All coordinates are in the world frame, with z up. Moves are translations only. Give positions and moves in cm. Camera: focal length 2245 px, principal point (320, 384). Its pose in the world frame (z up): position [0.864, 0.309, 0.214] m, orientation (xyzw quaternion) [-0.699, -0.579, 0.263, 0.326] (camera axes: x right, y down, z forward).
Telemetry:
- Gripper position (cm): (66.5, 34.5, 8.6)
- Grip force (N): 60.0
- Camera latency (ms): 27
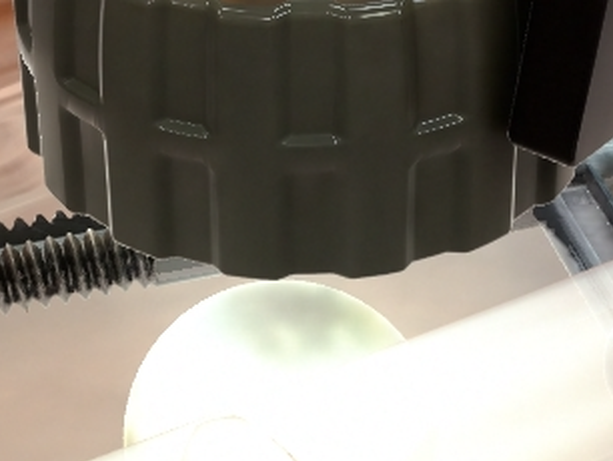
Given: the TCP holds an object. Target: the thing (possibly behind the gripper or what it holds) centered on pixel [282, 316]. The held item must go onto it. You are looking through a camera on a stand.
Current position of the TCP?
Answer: (66.5, 34.5, 8.6)
